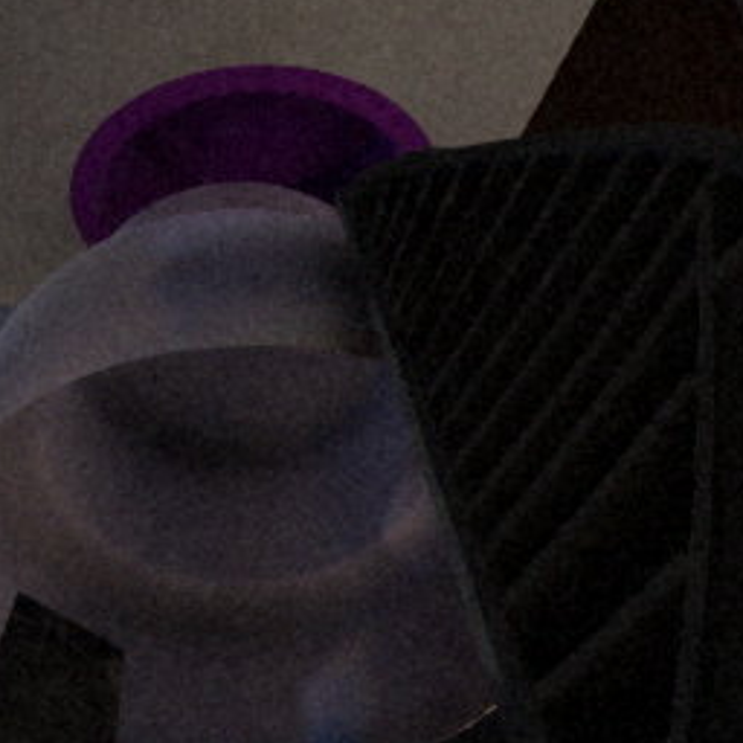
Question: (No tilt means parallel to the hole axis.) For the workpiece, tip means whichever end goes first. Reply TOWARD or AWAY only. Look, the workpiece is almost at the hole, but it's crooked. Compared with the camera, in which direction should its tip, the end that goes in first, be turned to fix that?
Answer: TOWARD
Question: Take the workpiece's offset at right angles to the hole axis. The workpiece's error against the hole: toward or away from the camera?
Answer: Away
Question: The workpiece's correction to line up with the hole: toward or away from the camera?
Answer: Toward
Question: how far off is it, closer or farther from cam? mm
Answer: farther, 4.3 mm
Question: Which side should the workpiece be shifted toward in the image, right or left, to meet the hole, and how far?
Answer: Right, 3.3 mm
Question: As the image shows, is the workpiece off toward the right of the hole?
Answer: No
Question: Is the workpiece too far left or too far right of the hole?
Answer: left
